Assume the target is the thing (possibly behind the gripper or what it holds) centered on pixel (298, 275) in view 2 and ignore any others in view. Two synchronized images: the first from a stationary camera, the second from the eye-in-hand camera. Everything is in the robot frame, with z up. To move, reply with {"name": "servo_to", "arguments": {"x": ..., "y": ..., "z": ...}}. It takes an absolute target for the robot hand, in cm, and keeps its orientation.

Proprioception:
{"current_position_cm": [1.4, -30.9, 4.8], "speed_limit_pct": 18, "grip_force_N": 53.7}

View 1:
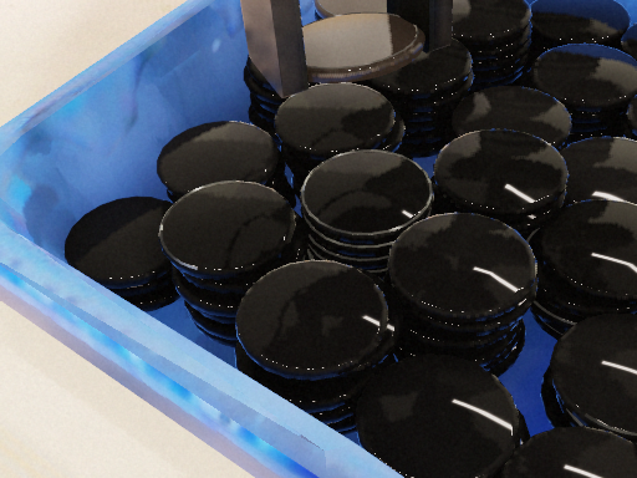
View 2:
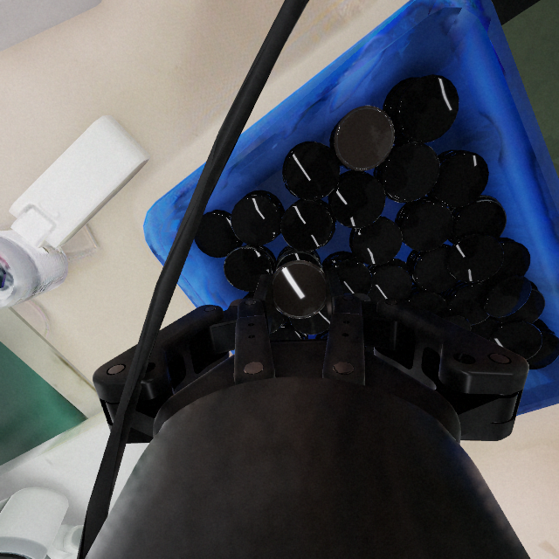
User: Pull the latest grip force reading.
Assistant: 53.7 N
